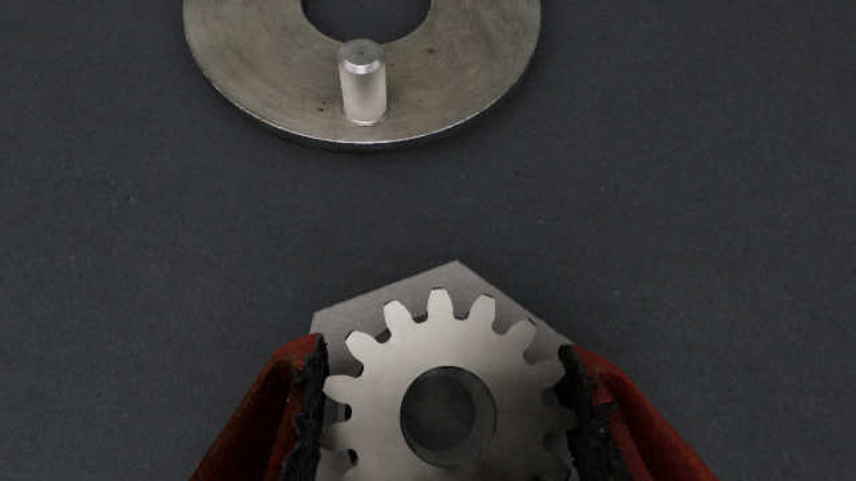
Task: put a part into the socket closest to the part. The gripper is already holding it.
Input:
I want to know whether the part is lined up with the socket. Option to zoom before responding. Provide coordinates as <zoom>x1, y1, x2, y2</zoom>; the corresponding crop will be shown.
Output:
<zoom>250, 141, 590, 481</zoom>
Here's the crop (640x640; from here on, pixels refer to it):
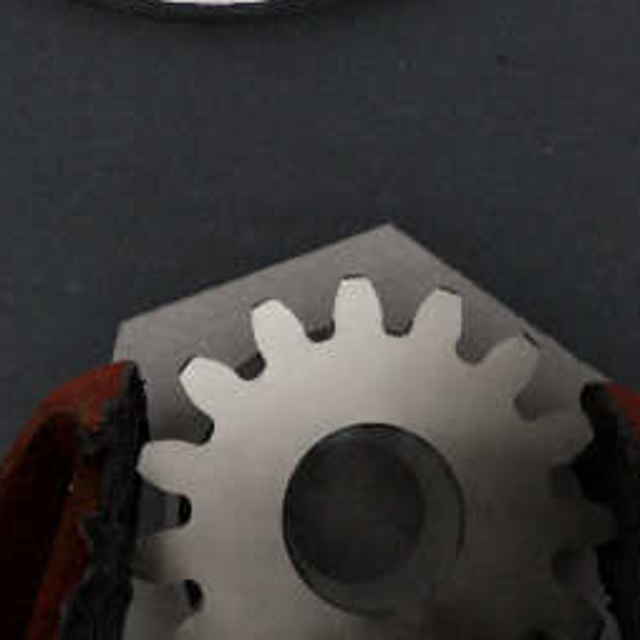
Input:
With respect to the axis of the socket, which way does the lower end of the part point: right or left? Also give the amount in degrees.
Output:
1 degree right
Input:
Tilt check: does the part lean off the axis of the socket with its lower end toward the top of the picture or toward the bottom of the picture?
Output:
up
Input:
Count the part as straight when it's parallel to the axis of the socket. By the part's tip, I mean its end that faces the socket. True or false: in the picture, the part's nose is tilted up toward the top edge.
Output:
True
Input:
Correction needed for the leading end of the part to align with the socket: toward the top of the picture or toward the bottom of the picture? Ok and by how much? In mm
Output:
0.4 mm up
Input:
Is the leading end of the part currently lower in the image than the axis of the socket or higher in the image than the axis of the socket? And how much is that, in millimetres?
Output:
0.4 mm lower
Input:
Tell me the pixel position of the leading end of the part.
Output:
(356, 510)
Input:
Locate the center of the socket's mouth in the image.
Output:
(356, 510)
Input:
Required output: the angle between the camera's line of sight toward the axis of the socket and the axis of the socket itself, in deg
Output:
8
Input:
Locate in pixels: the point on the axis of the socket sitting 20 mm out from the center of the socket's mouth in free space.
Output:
(372, 485)
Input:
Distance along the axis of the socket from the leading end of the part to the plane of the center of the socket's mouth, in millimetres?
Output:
Can't tell exactly from nearly end-on: roughly 0 to 7 mm. A look from the side would settle it.
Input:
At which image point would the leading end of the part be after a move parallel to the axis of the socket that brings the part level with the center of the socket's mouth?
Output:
(353, 514)
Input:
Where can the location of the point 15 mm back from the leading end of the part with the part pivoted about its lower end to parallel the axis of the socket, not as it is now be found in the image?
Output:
(367, 491)
